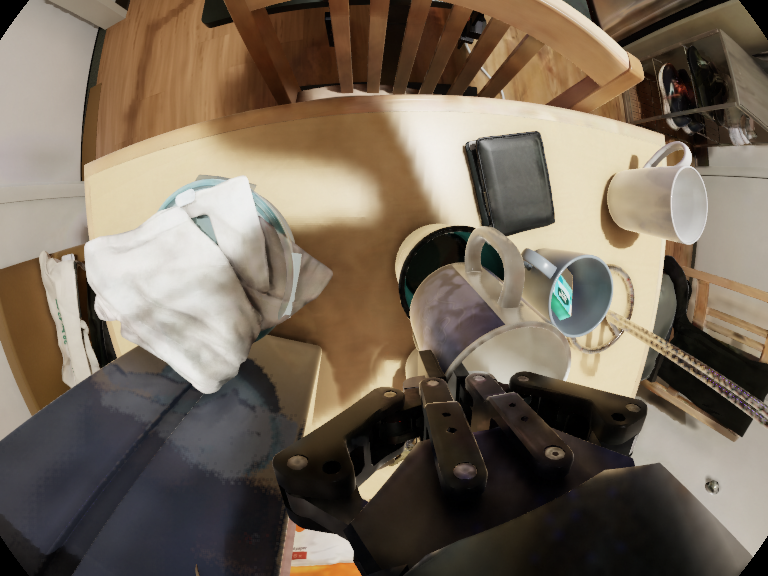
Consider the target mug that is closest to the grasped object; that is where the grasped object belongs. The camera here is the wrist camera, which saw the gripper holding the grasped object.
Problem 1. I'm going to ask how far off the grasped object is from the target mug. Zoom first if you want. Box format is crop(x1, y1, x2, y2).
crop(350, 170, 570, 390)
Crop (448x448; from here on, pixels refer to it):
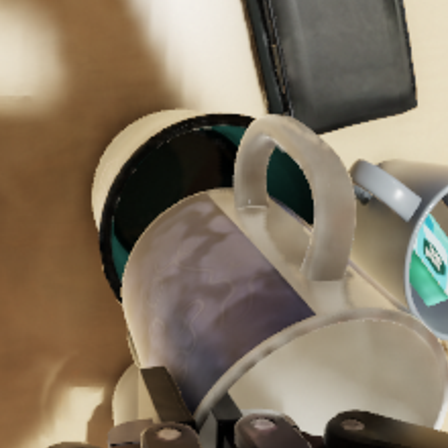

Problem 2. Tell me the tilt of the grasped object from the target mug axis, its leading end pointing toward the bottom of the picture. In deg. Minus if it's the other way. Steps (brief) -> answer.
Leading end at [220, 283]
50 mm back along its center line: [268, 355]
If it were straight, that would be at [263, 336]
The difference has a component of 20.4 px toward the bottom of the picture
At about 3.03 px/mm, that's 20.4 / 3.03 = 6.7 mm
Its tail end leans asin(6.7 / 50) = 8° that way, so its leading end points toward the top of the picture
So: -8

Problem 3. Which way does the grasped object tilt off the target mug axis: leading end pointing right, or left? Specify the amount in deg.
left, 3°

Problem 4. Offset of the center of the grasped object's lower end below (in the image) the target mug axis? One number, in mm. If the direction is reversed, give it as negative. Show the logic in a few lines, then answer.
Leading end at [220, 283], target mug at [222, 237]
Gap along the axis ≈ 33.7 mm
Pushed straight in, it lands at [199, 257]
Its miss has a component of 19.9 px toward the bottom of the picture
Scale that way ≈ 2.3 px/mm
Offset = 19.9 / 2.3 = 8.7 mm
So: +8.7

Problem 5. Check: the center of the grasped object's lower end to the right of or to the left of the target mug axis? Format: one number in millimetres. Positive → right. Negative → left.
-9.7

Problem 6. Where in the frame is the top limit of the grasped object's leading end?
[231, 186]

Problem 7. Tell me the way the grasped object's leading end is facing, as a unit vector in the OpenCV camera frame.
[-0.09, -0.38, 0.92]
